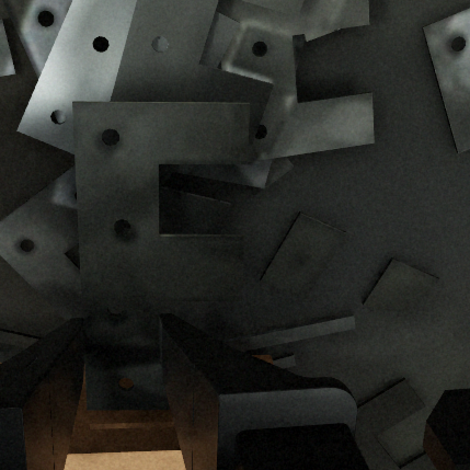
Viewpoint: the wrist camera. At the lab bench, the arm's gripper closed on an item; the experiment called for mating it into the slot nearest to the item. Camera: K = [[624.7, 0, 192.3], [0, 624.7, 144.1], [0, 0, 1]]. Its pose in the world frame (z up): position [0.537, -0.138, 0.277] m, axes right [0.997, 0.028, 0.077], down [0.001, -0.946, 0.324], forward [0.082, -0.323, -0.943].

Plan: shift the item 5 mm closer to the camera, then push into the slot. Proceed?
No. That move goes the wrong way. Roll the item 3° counterclockwise, as seen from its rear end. Move the item 5 mm farther from the camera. Then slide it straight in.
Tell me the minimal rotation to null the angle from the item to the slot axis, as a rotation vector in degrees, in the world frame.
[1, 0, -1]
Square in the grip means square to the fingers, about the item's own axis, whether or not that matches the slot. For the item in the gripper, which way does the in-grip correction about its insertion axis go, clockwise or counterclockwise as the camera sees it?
counterclockwise
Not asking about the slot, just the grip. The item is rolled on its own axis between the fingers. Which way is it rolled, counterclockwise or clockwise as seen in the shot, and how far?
Clockwise, 6°
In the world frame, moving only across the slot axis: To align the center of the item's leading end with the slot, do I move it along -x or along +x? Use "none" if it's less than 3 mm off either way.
none
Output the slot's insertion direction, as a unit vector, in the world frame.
[0.00, -1.00, 0.00]
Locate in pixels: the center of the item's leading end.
(162, 408)
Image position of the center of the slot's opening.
(163, 424)
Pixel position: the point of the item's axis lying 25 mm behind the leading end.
(162, 342)
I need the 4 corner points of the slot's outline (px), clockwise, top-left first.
(89, 424), (235, 419), (235, 424), (88, 429)
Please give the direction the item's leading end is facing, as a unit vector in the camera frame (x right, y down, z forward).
[-0.01, 0.95, 0.30]
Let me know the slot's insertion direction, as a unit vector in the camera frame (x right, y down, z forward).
[-0.03, 0.95, 0.32]
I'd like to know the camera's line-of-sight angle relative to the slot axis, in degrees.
47
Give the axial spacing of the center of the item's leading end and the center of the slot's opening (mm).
11
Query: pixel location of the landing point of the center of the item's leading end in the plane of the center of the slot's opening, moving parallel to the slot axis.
(161, 436)
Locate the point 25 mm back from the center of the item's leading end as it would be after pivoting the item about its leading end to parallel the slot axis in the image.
(163, 343)
